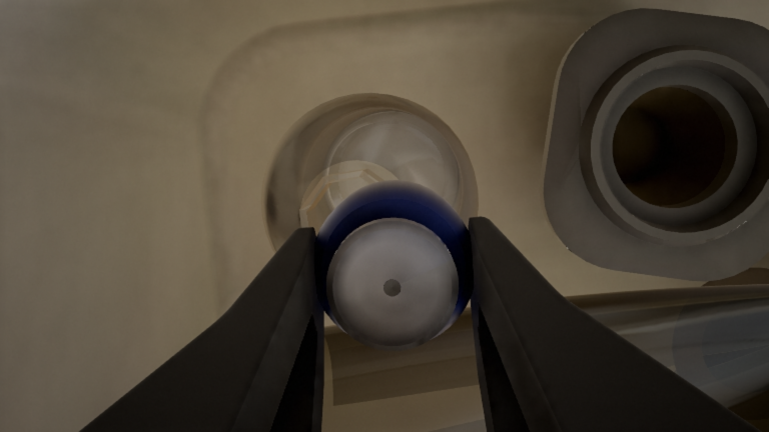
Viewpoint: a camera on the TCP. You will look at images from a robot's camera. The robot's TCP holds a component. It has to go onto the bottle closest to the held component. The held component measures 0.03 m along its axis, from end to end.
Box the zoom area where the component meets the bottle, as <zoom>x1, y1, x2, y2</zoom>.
<zoom>180, 52, 560, 432</zoom>
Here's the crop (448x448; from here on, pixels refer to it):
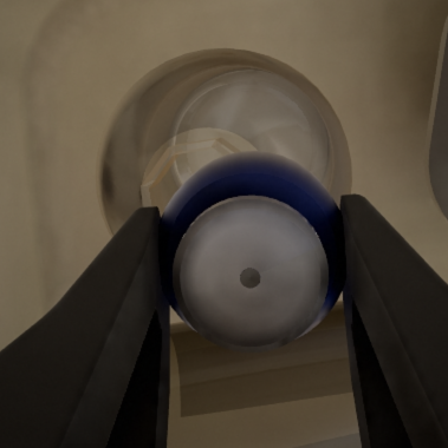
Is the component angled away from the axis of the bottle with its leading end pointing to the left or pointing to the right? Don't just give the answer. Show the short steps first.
Leading end at (253, 239)
30 mm back along its center line: (250, 278)
If it were straight, that would be at (243, 276)
The difference has a component of 7.1 px to the right
At about 8.59 px/mm, that's 7.1 / 8.59 = 0.8 mm
Its back end leans asin(0.8 / 30) = 2° that way, so its leading end points to the left
Answer: left
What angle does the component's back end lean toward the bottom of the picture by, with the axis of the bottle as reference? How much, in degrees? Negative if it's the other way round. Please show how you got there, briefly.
Leading end at (253, 239)
30 mm back along its center line: (250, 278)
If it were straight, that would be at (243, 276)
The difference has a component of 1.8 px toward the bottom of the picture
At about 8.46 px/mm, that's 1.8 / 8.46 = 0.2 mm
Its back end leans asin(0.2 / 30) = 0° that way
Answer: 0
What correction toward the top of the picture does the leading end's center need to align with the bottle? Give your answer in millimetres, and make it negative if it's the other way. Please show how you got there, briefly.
Leading end at (253, 239), bottle at (201, 201)
Gap along the axis ≈ 18.1 mm
Pushed straight on, it lands at (257, 223)
Its miss has a component of 22.3 px toward the bottom of the picture
Scale that way ≈ 5.88 px/mm
Offset = 22.3 / 5.88 = 3.8 mm
Answer: 3.8
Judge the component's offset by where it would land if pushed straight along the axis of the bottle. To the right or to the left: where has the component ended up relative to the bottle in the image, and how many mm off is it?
To the right, 9.3 mm
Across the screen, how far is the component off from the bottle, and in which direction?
9.3 mm to the right
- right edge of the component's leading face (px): (341, 239)
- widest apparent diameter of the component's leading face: 177 px
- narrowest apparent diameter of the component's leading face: 174 px
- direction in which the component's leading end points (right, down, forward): [0.02, -0.10, 0.99]
